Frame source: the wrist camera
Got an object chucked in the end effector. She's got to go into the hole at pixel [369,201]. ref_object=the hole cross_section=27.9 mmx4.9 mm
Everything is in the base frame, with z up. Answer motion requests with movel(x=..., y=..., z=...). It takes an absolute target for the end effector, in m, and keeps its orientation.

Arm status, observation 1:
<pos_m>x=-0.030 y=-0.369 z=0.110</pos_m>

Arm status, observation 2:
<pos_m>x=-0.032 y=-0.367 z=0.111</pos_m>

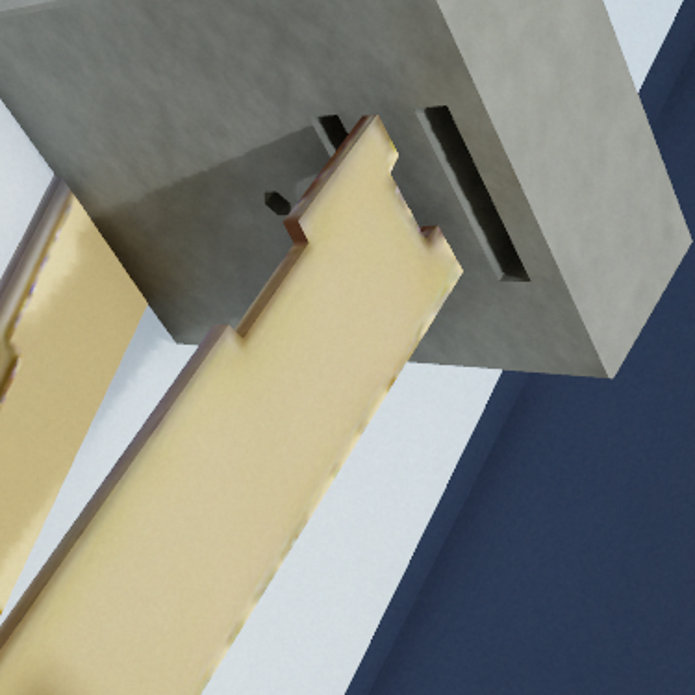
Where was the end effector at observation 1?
x=-0.030 y=-0.369 z=0.110
